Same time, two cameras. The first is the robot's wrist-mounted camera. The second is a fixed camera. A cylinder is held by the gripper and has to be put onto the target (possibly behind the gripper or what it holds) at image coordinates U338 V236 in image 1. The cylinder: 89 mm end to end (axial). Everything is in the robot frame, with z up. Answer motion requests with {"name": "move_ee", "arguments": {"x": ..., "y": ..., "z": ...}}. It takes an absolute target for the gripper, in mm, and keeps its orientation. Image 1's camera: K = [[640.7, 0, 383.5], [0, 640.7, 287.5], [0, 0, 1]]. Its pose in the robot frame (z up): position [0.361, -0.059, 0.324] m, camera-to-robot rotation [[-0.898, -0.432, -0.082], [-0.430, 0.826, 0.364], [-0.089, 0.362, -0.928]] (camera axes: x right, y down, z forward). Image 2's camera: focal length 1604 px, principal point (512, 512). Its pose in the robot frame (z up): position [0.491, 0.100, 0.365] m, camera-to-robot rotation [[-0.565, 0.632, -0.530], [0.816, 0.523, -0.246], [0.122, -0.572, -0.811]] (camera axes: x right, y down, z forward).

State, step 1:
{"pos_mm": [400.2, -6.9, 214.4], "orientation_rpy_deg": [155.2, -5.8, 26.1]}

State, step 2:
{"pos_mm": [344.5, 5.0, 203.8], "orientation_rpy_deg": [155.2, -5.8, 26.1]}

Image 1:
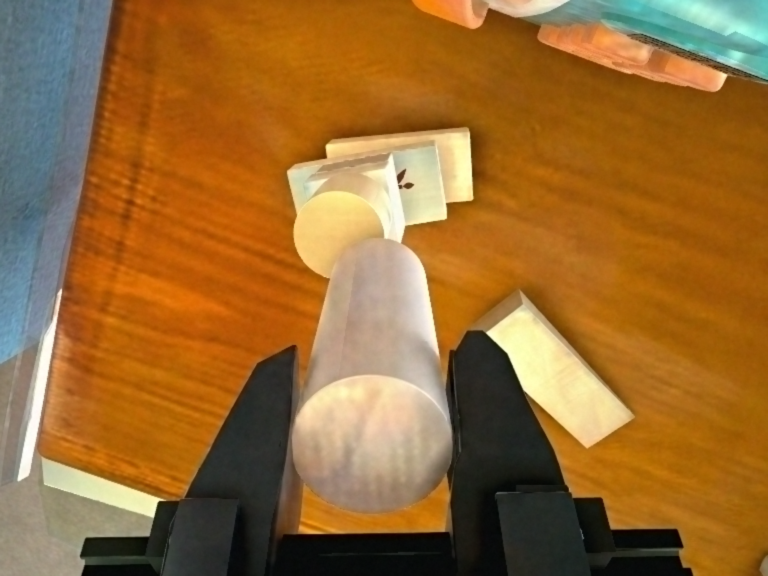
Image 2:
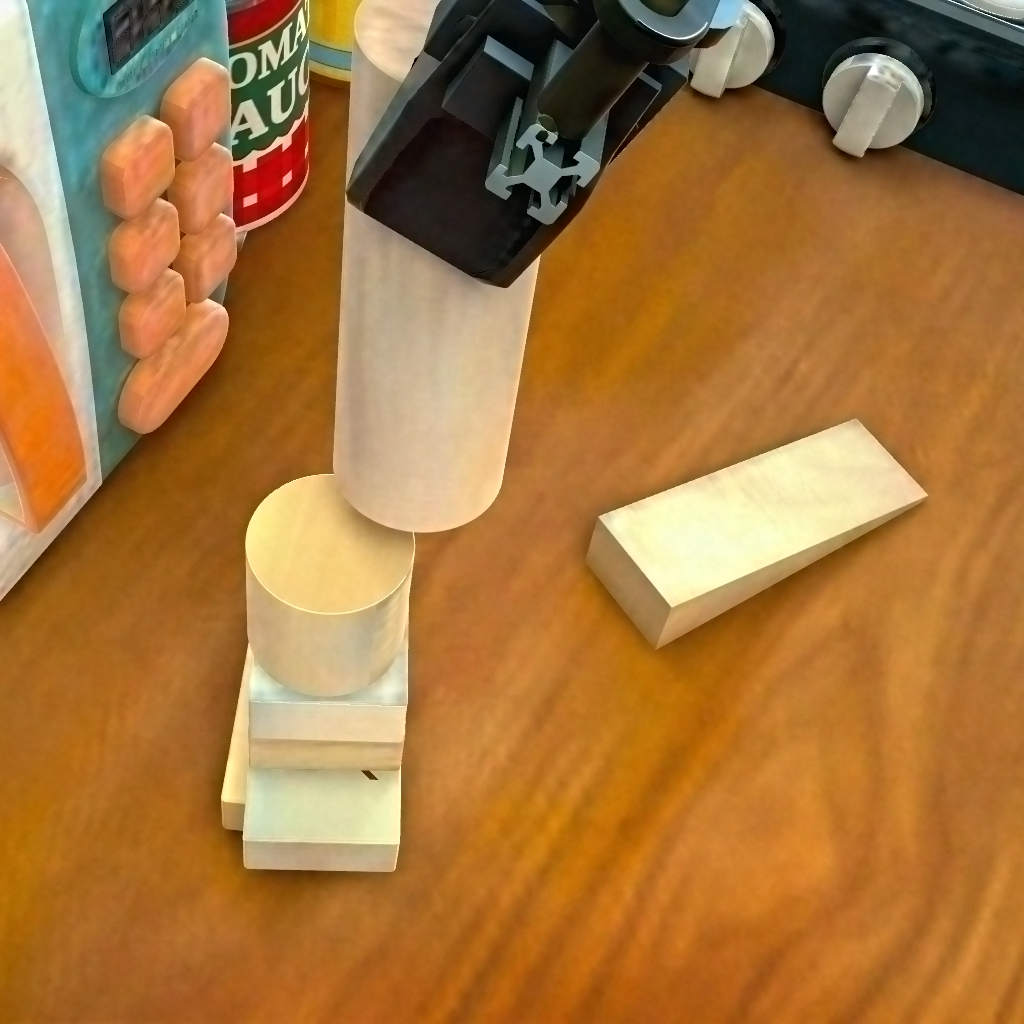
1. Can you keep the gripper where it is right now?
{"name": "move_ee", "arguments": {"x": 344.5, "y": 5.0, "z": 203.8}}
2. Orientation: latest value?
[155.2, -5.8, 26.1]
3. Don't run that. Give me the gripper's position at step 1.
[400.2, -6.9, 214.4]
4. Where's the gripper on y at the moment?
5.0 mm
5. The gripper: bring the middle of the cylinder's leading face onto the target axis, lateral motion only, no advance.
{"name": "move_ee", "arguments": {"x": 361.9, "y": -0.4, "z": 203.8}}
